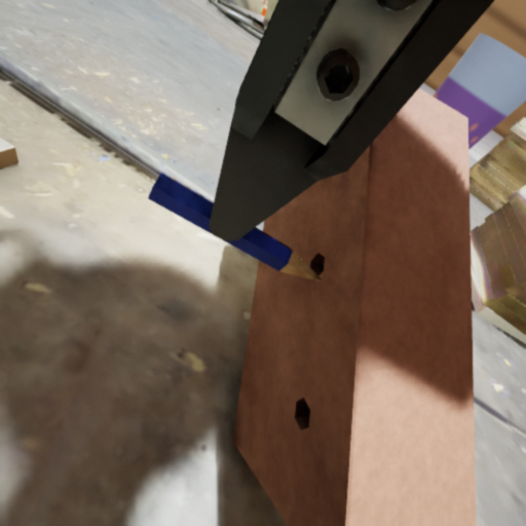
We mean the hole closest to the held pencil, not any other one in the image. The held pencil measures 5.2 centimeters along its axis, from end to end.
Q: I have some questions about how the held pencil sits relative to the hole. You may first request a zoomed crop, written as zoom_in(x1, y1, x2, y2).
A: zoom_in(230, 190, 400, 360)
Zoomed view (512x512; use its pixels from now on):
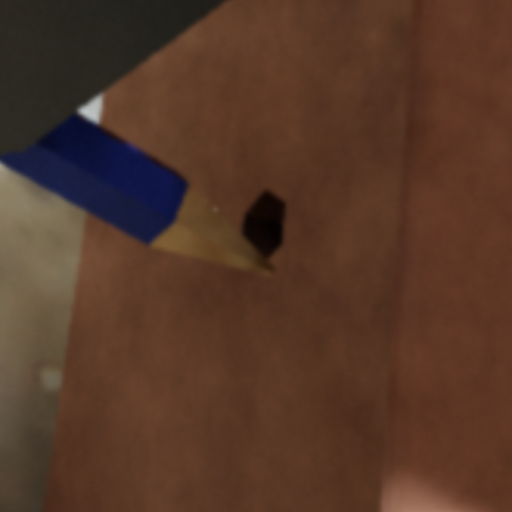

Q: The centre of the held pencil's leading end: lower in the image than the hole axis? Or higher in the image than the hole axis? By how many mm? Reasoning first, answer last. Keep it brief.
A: Leading end at [271, 270], hole at [262, 228]
Gap along the axis ≈ 2.4 mm
Pushed straight in, it lands at [291, 274]
Its miss has a component of 38.6 px down in the image
Scale that way ≈ 9.5 px/mm
Offset = 38.6 / 9.5 = 4.1 mm
Final answer: Lower, 4.1 mm

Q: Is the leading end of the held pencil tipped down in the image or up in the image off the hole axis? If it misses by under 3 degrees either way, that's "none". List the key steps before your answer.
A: Leading end at [271, 270]
20 mm back along its center line: [106, 175]
If it were straight, that would be at [88, 230]
The difference has a component of 57.7 px up in the image
At about 10.88 px/mm, that's 57.7 / 10.88 = 5.3 mm
Its rear end leans asin(5.3 / 20) = 15° that way, so its leading end points down in the image
Final answer: Down

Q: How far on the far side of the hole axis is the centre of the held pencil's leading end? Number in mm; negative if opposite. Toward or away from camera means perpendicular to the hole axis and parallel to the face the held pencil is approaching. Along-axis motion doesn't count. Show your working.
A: Leading end at [271, 270], hole at [262, 228]
Gap along the axis ≈ 2.4 mm
Pushed straight in, it lands at [291, 274]
Its miss has a component of 38.6 px closer to the camera
Scale that way ≈ 5.3 px/mm
Offset = 38.6 / 5.3 = 7.3 mm
Final answer: -7.3
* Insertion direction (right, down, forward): [0.91, 0.20, 0.36]
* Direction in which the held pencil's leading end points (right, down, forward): [0.83, 0.46, 0.33]
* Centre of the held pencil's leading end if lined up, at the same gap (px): [243, 224]
